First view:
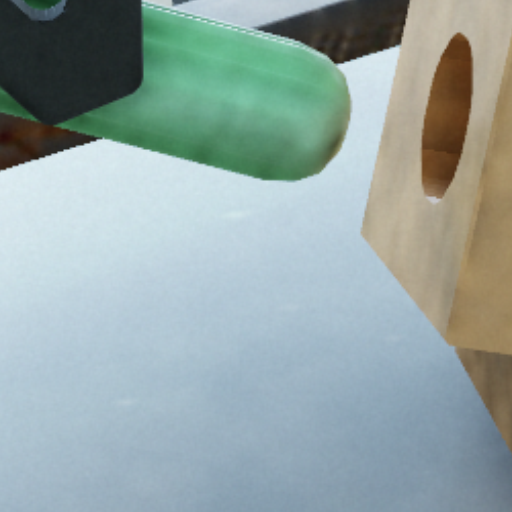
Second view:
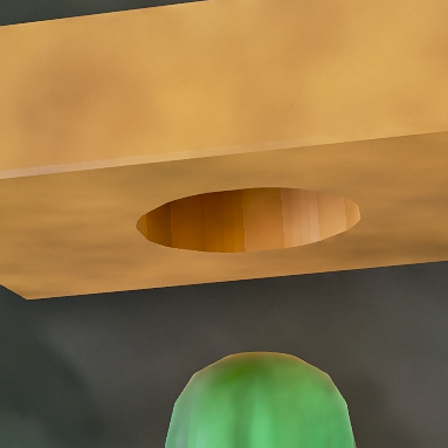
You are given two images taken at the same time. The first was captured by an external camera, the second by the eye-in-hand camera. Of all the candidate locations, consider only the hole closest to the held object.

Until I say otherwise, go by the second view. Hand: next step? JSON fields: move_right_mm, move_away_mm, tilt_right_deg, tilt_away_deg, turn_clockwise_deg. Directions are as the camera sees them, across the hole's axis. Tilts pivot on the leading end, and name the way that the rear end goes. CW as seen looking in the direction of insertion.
{"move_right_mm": -0.3, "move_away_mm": -3.7, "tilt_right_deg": 4, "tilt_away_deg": 4, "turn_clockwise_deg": 0}
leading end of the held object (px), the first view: (345, 127)
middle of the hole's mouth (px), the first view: (446, 117)
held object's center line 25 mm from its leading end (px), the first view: (170, 81)
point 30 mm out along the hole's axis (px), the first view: (235, 82)
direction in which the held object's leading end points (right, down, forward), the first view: [0.95, 0.25, 0.19]
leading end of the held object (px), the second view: (260, 357)
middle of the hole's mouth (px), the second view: (249, 223)
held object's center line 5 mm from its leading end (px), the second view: (260, 404)
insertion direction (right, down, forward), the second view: [-0.06, -0.95, 0.31]
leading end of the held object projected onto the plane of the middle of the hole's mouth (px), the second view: (253, 232)
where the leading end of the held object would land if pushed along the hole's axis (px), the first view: (440, 143)

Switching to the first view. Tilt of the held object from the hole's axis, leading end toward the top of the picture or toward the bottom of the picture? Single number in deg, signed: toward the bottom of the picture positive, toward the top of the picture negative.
+5

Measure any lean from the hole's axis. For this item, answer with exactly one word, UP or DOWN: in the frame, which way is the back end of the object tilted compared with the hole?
UP

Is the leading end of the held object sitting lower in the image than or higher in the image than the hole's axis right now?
lower
